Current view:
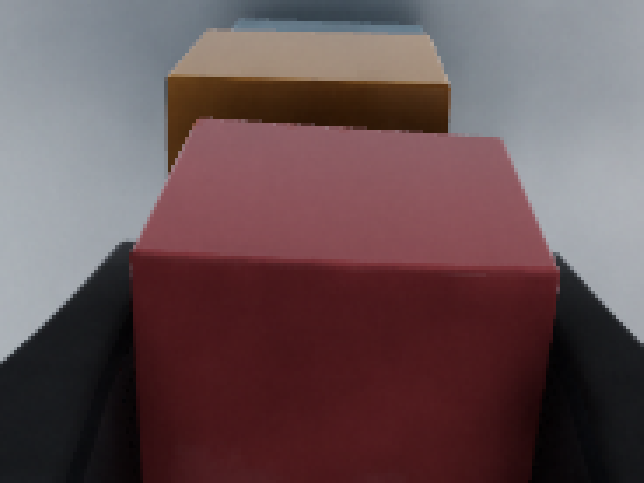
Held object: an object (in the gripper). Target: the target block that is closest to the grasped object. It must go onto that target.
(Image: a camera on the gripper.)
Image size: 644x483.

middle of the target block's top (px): (305, 216)
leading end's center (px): (343, 266)
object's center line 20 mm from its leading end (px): (341, 340)
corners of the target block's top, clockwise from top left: (162, 74), (453, 82), (438, 344), (169, 334)
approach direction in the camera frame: [-0.01, -0.19, 0.98]
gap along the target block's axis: 10 mm
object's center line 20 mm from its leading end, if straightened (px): (341, 332)
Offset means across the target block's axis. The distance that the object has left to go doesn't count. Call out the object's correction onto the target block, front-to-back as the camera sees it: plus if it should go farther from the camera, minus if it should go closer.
-3 mm
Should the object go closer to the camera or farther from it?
Closer
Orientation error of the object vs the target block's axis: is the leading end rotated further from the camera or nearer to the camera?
nearer
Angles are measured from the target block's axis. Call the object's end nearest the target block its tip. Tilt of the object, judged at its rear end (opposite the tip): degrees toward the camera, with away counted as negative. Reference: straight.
-3°
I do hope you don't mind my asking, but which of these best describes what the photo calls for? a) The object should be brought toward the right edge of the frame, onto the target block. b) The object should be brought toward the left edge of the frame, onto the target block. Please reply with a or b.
b
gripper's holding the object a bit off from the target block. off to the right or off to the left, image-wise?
to the right
